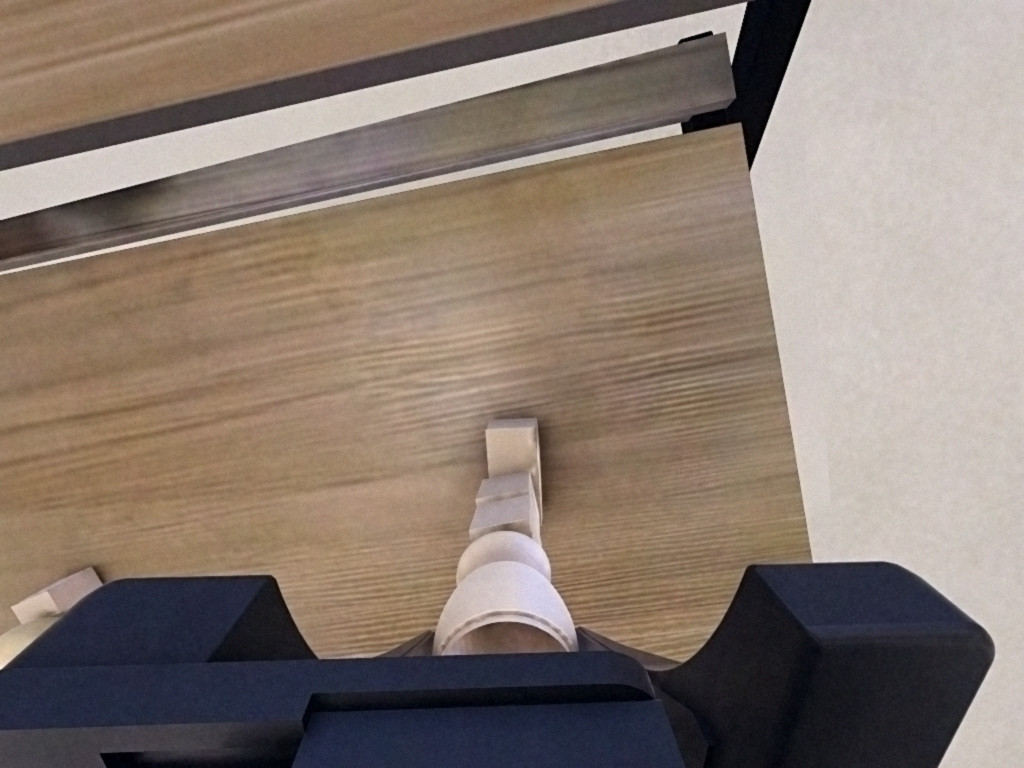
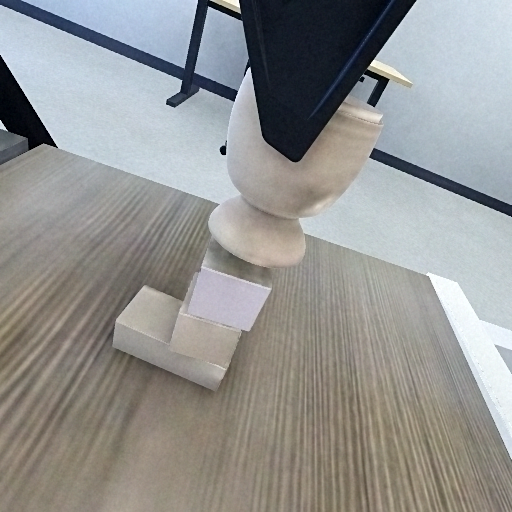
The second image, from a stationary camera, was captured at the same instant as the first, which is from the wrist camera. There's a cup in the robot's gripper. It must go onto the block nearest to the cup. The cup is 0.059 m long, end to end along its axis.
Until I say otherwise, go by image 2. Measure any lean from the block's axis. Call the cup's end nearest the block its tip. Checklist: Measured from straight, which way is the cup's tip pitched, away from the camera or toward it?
The tip is pitched 5° toward the camera.
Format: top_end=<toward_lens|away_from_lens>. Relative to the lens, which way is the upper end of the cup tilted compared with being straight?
top_end=away_from_lens
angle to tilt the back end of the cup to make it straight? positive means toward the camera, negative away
+5°
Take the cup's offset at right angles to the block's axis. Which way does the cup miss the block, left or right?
right
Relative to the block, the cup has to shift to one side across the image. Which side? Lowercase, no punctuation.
left
